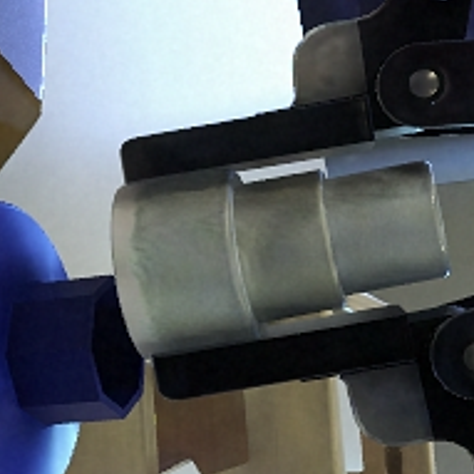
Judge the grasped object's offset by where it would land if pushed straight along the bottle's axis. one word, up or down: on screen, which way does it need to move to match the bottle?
down
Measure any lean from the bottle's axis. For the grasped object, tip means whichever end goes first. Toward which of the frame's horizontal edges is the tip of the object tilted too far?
Toward the bottom edge
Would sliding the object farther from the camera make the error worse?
No
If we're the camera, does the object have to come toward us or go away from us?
away from us
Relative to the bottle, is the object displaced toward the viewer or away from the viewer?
Toward the viewer
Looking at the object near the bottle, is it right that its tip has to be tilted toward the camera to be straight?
No
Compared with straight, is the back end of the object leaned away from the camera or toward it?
Away from the camera
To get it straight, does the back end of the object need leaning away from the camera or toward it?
Toward the camera
